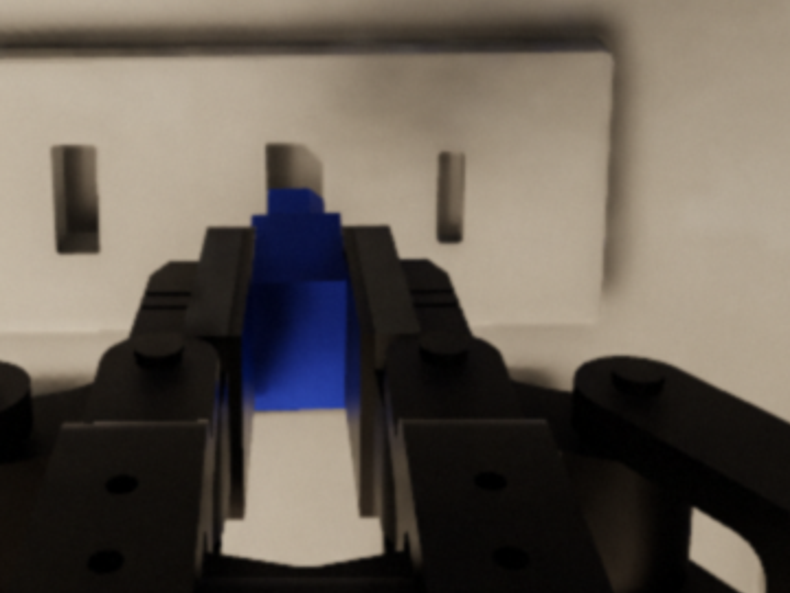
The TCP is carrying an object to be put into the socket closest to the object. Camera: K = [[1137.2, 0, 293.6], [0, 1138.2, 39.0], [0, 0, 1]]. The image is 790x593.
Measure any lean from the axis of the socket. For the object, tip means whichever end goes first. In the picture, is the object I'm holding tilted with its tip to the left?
No
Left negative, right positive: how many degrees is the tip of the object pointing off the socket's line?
2°
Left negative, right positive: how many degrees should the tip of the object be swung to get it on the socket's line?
-2°
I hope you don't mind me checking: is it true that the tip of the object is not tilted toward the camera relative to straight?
No
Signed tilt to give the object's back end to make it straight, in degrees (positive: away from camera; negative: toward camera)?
-13°
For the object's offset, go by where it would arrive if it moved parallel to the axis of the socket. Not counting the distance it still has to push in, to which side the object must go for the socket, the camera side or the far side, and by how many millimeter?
To the far side, 1.9 mm.
